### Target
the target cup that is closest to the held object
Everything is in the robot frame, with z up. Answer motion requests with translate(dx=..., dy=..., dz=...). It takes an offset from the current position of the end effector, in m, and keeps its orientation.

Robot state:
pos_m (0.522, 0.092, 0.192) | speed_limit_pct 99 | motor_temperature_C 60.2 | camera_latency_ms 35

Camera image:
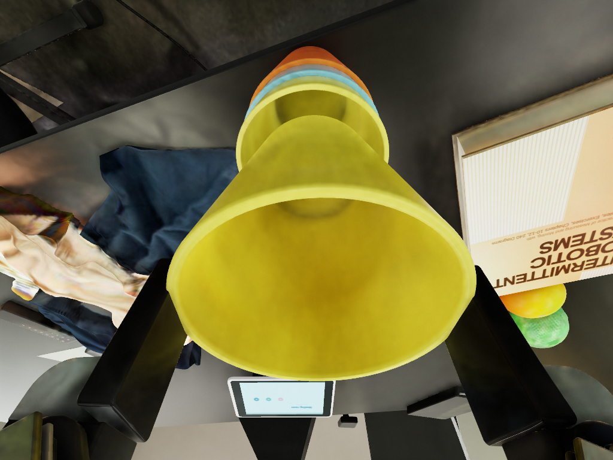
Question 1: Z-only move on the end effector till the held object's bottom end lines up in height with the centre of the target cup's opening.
translate(dx=0.000, dy=0.000, dz=-0.007)
